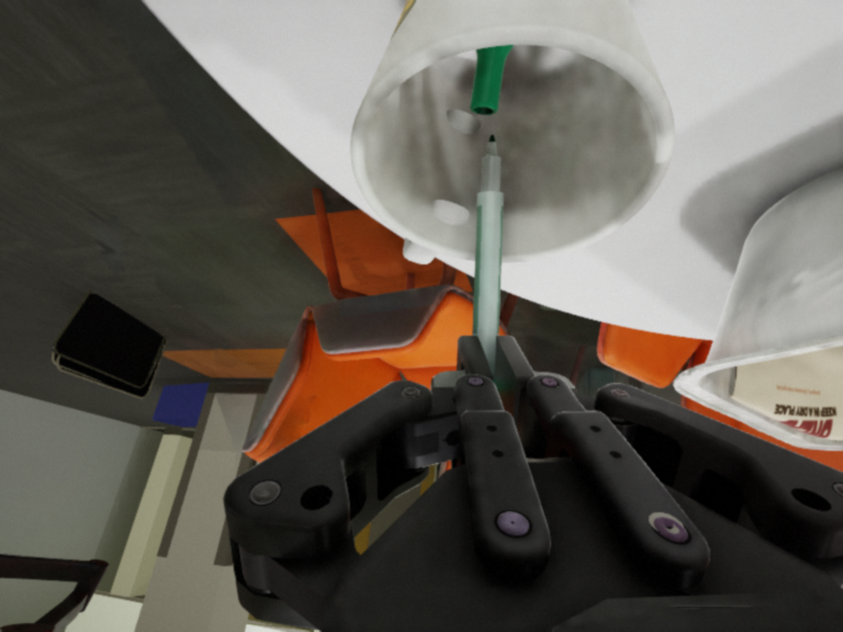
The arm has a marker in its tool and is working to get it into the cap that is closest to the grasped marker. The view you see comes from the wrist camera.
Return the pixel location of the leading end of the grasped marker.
(492,134)
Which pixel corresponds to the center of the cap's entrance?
(483,110)
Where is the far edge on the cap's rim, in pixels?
(483,113)
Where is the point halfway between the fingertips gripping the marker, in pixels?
(484,359)
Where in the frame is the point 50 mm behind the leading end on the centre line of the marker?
(487,269)
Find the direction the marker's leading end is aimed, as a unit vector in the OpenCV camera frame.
[0.02, -1.00, -0.09]
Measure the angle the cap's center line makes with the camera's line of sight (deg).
72°
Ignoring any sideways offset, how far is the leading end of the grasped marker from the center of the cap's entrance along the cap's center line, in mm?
8.2 mm
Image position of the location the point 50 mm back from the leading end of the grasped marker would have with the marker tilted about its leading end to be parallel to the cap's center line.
(473,268)
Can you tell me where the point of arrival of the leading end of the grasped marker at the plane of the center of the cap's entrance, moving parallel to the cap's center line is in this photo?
(495,111)
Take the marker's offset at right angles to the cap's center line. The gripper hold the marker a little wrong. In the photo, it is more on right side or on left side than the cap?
Right side
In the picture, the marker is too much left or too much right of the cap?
Too much right
